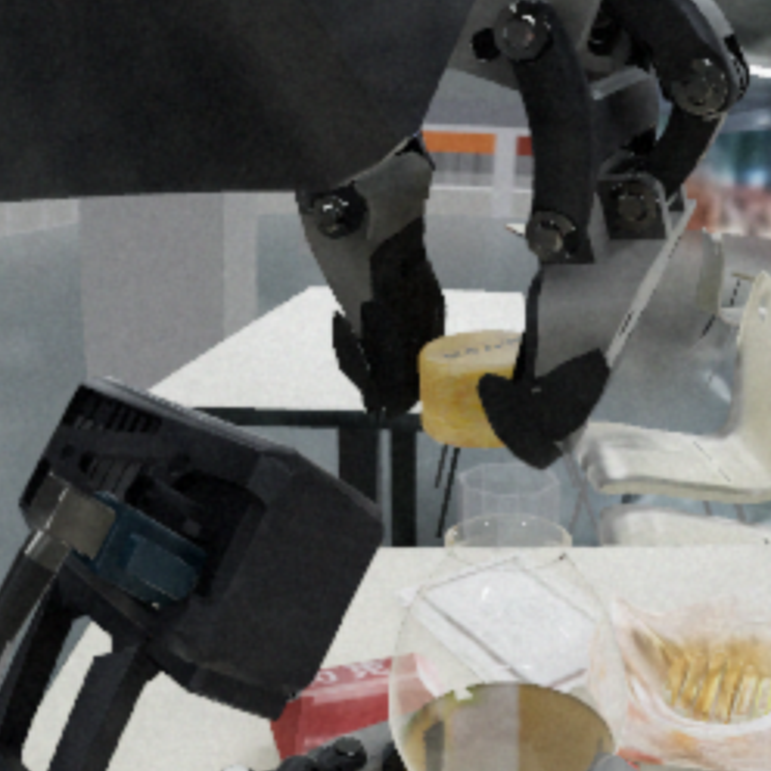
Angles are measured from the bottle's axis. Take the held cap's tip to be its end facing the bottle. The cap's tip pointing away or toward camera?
away
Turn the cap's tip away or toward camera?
toward
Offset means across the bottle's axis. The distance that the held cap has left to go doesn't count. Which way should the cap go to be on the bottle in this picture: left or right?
right
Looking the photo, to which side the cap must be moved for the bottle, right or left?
Right
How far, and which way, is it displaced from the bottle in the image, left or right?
4.8 mm left
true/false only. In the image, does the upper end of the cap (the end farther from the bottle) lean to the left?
true
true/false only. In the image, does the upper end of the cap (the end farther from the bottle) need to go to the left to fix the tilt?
false
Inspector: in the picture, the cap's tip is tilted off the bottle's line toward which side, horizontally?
Right
